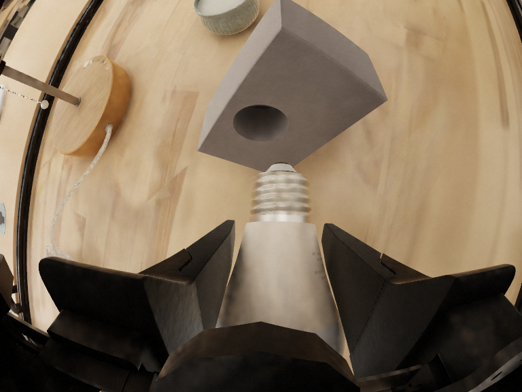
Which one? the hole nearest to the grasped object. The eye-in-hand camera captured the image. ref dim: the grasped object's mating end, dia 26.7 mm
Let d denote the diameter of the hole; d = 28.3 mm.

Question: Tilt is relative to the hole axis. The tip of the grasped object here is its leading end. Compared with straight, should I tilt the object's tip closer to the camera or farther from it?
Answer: Farther from the camera.

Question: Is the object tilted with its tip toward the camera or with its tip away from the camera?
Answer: It's tilted 12.4° with its tip toward the camera.

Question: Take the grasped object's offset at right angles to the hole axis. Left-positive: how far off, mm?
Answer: -10 mm

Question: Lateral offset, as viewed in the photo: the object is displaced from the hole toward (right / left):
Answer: Right

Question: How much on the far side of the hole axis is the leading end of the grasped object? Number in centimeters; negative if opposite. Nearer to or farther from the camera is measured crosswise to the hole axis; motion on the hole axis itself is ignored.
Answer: -0.1
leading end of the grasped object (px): (281, 163)
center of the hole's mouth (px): (260, 124)
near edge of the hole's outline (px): (260, 104)
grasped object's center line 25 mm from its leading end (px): (280, 219)
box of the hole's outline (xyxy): [232, 104, 288, 141]
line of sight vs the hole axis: 48.9°
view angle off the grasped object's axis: 70.3°
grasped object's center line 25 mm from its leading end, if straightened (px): (281, 216)
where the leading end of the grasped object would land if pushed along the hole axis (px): (281, 124)
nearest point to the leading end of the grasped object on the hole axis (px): (258, 164)
